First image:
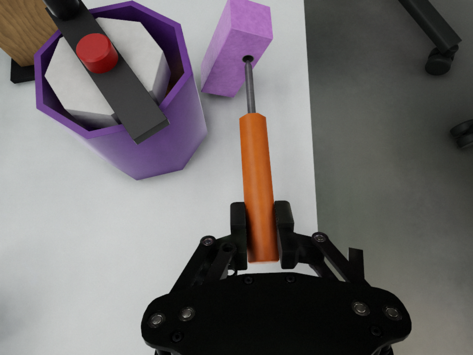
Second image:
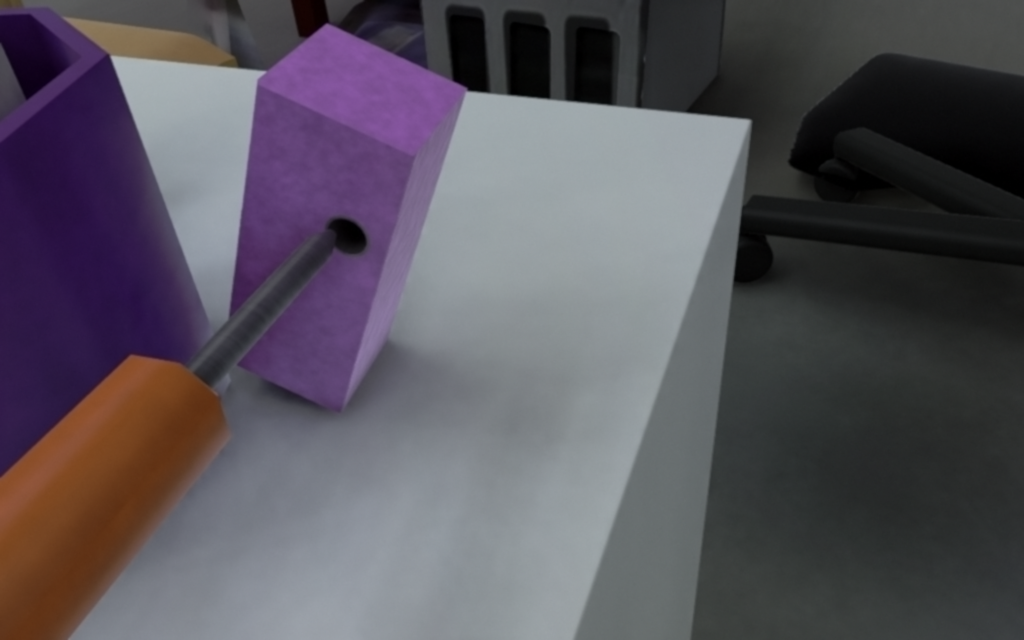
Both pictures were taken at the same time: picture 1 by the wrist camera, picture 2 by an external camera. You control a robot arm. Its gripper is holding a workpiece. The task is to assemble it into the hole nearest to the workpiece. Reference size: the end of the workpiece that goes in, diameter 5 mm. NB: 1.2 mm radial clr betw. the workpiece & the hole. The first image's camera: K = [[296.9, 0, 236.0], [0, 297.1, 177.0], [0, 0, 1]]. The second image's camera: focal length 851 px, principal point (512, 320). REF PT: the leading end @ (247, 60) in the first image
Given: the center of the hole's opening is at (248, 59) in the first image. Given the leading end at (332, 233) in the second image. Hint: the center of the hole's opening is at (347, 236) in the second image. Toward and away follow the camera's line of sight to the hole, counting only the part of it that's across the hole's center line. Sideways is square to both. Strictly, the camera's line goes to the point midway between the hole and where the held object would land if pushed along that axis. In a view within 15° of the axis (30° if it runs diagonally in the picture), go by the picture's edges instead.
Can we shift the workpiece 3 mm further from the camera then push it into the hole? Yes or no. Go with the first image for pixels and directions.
No. Swing the workpiece's rear end 3° further from the camera, pivoting on its leading end. Then make that move, and slide it straight in.
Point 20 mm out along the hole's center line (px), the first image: (249, 84)
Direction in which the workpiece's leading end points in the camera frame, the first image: [-0.05, -0.94, 0.35]
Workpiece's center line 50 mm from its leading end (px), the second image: (152, 428)
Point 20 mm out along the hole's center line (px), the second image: (292, 304)
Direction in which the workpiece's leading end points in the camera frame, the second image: [0.29, -0.57, 0.77]
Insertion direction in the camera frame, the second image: [0.29, -0.61, 0.74]
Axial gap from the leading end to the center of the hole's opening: 4 mm
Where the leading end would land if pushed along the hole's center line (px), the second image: (341, 221)
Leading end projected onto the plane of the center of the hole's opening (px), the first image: (247, 56)

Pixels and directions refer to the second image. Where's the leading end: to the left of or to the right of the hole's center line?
Left

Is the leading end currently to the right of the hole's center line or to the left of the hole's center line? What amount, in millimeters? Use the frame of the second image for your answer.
Left, 2 mm
